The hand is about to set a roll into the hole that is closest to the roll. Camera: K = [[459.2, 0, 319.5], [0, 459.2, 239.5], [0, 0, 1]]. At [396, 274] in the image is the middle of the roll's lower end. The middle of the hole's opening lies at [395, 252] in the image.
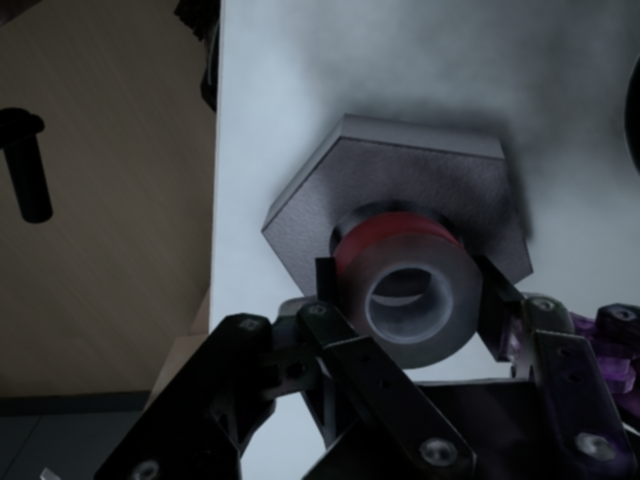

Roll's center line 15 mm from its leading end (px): [404, 291]
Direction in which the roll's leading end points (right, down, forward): [-0.02, -0.34, 0.94]
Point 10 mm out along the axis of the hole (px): [394, 269]
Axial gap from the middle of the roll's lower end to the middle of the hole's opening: 13.4 mm
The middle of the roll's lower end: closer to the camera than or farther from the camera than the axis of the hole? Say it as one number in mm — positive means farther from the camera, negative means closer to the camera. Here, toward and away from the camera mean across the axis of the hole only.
-0.6
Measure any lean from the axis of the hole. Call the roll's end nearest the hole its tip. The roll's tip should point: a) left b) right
b
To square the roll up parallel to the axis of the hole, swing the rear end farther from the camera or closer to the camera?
Farther
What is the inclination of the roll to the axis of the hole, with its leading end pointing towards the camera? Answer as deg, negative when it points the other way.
-20
